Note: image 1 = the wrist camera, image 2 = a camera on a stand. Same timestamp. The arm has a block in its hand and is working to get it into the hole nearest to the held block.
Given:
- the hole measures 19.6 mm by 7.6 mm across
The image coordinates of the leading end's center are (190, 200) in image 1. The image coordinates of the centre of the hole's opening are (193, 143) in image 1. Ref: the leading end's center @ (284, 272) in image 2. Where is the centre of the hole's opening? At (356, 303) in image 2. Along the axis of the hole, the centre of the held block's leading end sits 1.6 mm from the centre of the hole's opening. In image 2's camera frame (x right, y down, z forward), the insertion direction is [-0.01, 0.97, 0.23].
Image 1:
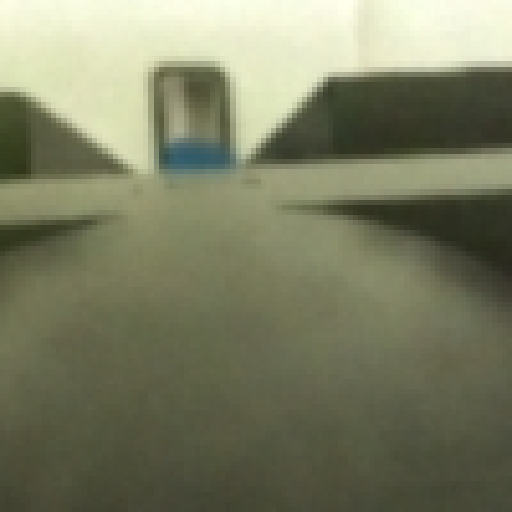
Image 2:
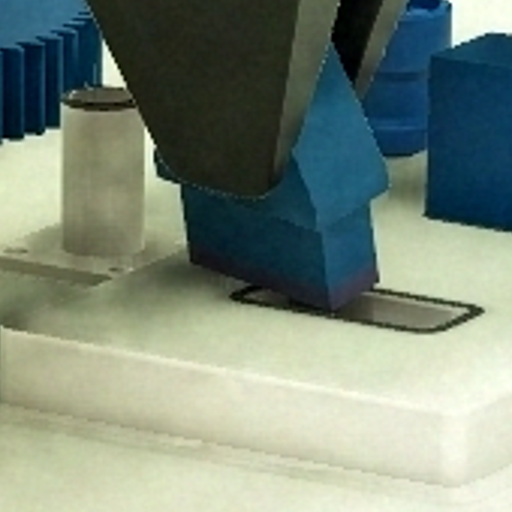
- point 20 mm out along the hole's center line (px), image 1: (156, 184)
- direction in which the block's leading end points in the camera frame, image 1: [-0.14, -0.26, 0.95]
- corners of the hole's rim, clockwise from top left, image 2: (246, 296), (288, 278), (467, 309), (425, 328)
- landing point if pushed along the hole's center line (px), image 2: (284, 289)
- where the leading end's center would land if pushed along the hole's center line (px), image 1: (193, 197)

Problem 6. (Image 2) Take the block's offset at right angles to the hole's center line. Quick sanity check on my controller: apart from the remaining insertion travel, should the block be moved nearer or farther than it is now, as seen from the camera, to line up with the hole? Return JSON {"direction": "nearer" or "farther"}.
{"direction": "nearer"}

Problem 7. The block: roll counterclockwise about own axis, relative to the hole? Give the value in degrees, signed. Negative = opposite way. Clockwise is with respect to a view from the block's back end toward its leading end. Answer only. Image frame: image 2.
-12

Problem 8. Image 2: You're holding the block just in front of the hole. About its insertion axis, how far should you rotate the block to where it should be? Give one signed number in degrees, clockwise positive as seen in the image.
-12°

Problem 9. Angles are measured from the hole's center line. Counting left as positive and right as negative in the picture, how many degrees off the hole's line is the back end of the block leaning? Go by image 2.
7°

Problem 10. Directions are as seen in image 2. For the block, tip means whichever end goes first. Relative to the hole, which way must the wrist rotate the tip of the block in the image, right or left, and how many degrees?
Left, 7 degrees

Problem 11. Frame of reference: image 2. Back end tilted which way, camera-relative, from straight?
Toward the camera.
